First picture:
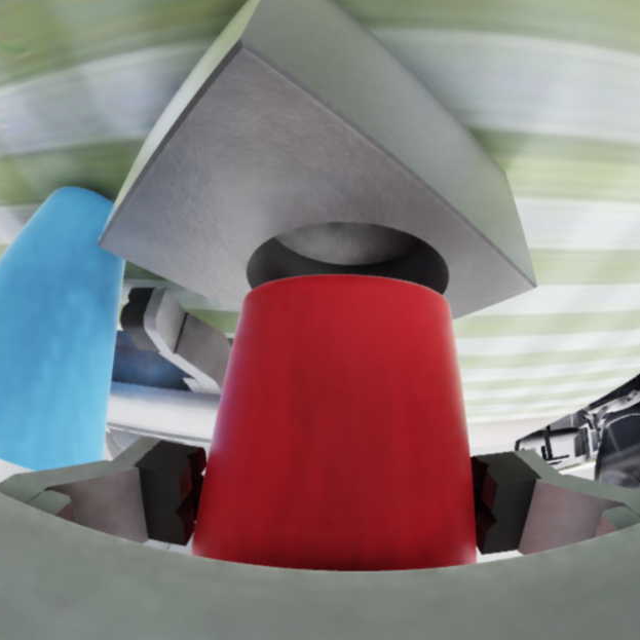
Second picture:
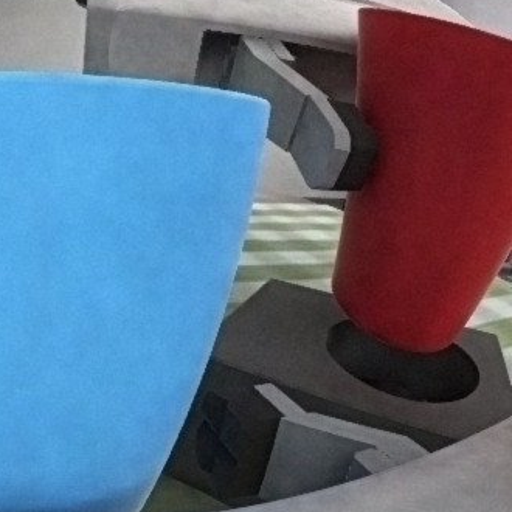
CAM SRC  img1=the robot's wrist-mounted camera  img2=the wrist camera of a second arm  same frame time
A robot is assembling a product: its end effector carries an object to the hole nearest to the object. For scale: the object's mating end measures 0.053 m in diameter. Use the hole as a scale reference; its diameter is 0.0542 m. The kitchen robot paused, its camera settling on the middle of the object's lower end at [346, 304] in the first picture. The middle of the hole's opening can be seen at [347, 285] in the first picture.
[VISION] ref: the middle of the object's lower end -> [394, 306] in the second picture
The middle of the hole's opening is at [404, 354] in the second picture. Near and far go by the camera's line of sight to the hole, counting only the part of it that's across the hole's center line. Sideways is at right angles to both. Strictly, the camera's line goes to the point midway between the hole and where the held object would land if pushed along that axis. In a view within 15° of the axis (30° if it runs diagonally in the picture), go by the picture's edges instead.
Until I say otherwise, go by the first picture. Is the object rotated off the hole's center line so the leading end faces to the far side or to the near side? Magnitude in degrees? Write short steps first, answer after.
If it were straight, the object would be seen about 63° from end-on
It's seen about 76° from end-on
Its back end leans 76 - 63 = 13° to the far side, so its leading end points to the near side
=> Near side, 13°
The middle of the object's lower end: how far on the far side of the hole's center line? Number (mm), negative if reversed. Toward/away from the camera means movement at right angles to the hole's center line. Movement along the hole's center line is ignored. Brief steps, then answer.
The first picture: leading end at [346, 304], hole at [347, 285]
The second picture: leading end at [394, 306], hole at [404, 354]
Let g be the gap along the axis, d the offset away from the first picture's camera, and s the offset to the right in the first picture
s ≈ 0.0 mm
In the first picture it looks 4.3 mm out along the axis: 0.87 g + 0.5 d = 4.3
In the second picture it looks 12.9 mm out along the axis: 0.92 g - 0.26 d + 0.3 s = 12.9
Solving: g = 11.0 mm, d = -10.6 mm
=> -10.6
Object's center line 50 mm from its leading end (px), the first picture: [336, 521]
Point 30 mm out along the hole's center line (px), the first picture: [342, 395]
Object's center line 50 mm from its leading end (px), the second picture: [448, 151]
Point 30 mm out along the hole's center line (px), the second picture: [430, 257]
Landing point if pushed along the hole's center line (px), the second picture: [385, 338]
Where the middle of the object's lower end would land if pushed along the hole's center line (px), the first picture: [348, 264]
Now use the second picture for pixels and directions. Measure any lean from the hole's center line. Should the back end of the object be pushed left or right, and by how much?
Left, 9°
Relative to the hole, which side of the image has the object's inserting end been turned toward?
Left
